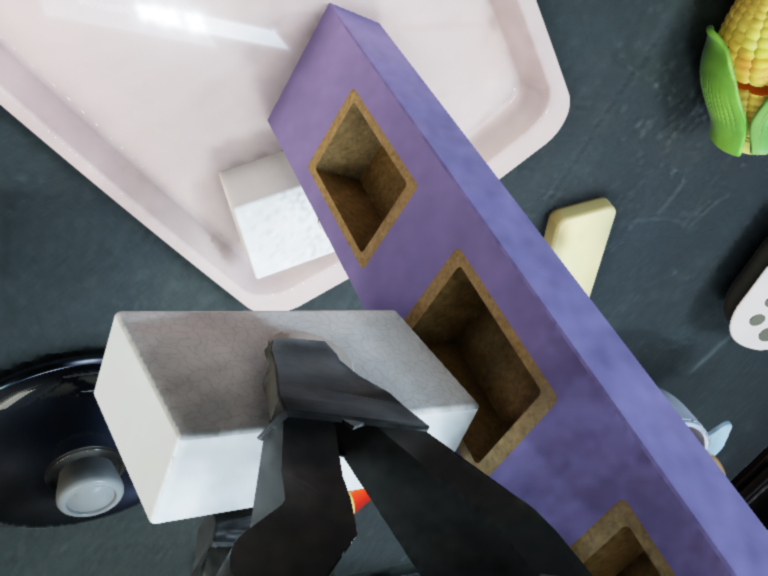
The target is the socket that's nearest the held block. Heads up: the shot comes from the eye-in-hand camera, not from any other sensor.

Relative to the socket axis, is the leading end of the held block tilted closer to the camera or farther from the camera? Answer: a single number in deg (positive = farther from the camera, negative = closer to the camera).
+1
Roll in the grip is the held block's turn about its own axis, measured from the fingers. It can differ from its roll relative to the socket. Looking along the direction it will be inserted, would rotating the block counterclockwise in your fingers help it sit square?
No
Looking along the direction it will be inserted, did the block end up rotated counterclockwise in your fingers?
Yes
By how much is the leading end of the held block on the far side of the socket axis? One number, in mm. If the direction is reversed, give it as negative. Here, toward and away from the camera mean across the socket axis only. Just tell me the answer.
+12.7
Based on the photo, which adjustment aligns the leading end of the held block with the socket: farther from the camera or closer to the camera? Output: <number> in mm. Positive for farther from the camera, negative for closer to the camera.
-12.7
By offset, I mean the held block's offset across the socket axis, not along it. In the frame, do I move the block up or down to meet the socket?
up
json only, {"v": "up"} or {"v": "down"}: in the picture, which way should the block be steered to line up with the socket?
{"v": "up"}
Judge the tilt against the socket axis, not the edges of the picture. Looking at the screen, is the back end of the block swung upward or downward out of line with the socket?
downward
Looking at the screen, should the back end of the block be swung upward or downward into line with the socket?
upward
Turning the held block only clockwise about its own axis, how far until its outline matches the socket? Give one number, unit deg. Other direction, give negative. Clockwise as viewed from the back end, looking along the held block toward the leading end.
+9
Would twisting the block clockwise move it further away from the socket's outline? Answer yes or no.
No
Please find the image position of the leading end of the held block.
[419, 389]
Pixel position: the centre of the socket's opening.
[467, 361]
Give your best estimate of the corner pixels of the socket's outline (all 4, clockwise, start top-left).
[459, 264], [542, 392], [476, 465], [406, 336]
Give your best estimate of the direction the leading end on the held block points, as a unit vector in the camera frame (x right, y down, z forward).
[0.78, 0.01, 0.62]
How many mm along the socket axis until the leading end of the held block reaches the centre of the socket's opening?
3.0 mm
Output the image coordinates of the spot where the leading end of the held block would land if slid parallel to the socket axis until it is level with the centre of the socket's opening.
[428, 390]
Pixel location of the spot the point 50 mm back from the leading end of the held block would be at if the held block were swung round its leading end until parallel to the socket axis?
[231, 375]
